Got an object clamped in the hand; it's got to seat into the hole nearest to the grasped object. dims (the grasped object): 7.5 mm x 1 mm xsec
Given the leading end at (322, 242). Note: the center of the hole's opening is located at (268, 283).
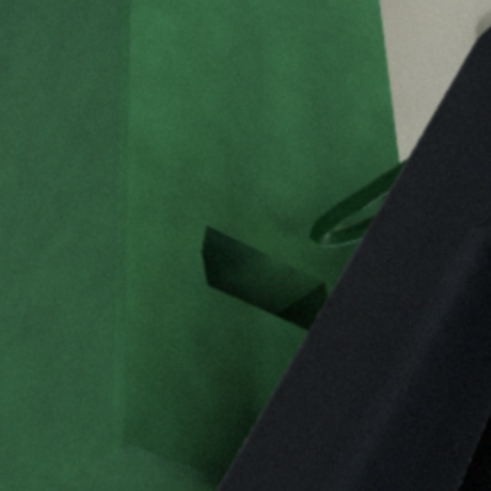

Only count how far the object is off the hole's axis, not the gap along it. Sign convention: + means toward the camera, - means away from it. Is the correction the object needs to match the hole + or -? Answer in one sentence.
The correction is +.
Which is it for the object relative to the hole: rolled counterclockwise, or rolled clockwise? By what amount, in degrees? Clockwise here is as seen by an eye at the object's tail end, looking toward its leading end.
27° counterclockwise
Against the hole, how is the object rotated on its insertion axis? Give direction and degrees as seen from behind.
Anticlockwise 27°
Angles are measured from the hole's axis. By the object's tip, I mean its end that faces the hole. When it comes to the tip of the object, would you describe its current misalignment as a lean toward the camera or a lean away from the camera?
Toward
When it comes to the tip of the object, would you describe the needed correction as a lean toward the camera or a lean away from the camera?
Away
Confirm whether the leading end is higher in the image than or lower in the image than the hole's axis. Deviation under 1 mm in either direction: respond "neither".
neither
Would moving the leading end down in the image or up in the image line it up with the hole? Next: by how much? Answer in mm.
0.2 mm down
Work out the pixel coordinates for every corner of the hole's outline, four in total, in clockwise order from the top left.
(201, 222), (329, 284), (333, 342), (202, 282)
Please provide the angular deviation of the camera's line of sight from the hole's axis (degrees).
54
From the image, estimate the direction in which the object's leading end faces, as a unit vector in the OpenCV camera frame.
[-0.78, 0.52, 0.34]
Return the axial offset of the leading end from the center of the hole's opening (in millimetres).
2.5
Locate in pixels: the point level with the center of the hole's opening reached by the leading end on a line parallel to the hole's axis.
(295, 260)
